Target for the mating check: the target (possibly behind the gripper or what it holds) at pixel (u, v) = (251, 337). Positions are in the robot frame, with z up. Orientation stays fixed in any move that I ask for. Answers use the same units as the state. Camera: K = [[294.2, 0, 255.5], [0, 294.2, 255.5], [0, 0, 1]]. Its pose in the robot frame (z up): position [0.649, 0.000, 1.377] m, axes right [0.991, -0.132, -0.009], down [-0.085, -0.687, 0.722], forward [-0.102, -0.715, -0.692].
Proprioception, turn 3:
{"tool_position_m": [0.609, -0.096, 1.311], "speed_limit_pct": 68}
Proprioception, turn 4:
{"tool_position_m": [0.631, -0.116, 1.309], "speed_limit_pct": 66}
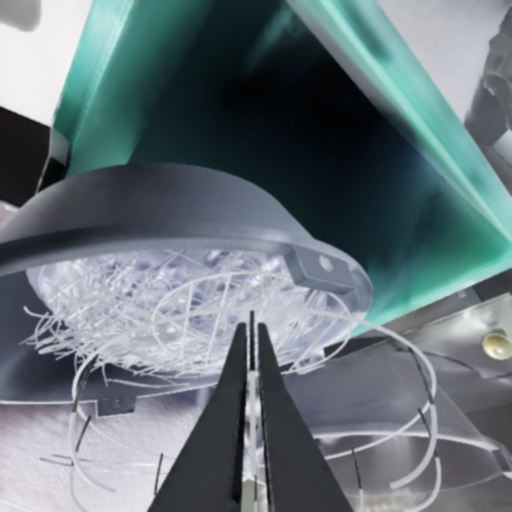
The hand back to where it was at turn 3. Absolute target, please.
[0.609, -0.096, 1.311]

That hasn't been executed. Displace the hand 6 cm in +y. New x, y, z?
[0.631, -0.056, 1.309]
